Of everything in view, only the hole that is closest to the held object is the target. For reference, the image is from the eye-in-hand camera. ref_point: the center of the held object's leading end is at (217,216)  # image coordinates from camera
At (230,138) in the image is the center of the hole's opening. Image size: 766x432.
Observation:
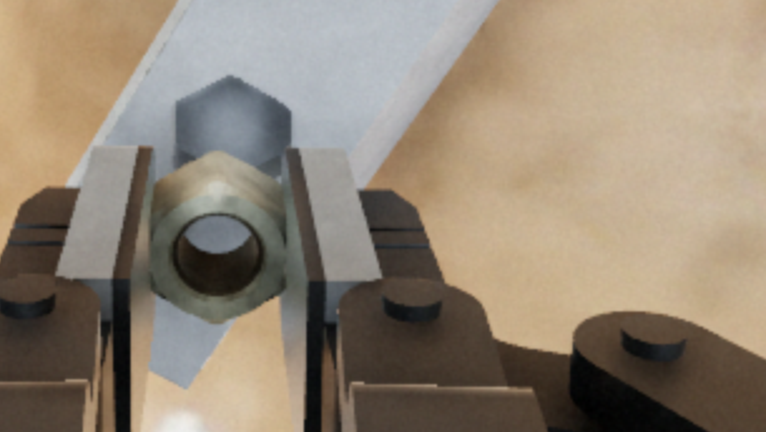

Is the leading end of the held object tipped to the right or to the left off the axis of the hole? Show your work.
Leading end at (217,216)
10 mm back along its center line: (217,253)
If it were straight, that would be at (211,261)
The difference has a component of 5.5 px to the right
At about 9.29 px/mm, that's 5.5 / 9.29 = 0.6 mm
Its tail end leans asin(0.6 / 10) = 3° that way, so its leading end points to the left
So: Left
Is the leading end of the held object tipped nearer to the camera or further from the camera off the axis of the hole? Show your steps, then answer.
Leading end at (217,216)
10 mm back along its center line: (217,253)
If it were straight, that would be at (211,261)
The difference has a component of 7.8 px nearer to the camera
At about 8.12 px/mm, that's 7.8 / 8.12 = 1.0 mm
Its tail end leans asin(1.0 / 10) = 6° that way, so its leading end points further from the camera
So: Further
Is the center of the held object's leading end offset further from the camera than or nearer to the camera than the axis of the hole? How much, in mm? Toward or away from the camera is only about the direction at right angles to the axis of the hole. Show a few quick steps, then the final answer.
Leading end at (217,216), hole at (230,138)
Gap along the axis ≈ 24.3 mm
Pushed straight in, it lands at (229,127)
Its miss has a component of 11.1 px nearer to the camera
Scale that way ≈ 6.93 px/mm
Offset = 11.1 / 6.93 = 1.6 mm
So: Nearer, 1.6 mm
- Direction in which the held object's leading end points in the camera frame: [0.01, -0.27, 0.96]
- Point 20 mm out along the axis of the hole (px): (220,211)
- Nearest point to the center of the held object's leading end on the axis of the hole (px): (217,229)
